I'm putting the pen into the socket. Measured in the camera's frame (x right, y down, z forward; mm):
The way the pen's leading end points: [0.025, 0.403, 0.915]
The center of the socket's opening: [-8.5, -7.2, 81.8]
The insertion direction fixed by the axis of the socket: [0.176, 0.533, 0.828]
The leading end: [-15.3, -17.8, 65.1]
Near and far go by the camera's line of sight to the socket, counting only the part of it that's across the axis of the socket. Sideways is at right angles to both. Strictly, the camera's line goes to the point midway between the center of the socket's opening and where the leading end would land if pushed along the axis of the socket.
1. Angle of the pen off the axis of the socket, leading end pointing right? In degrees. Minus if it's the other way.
-4
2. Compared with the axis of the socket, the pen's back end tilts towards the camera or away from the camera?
Towards
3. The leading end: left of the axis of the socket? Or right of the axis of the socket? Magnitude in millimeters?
3.0 mm left
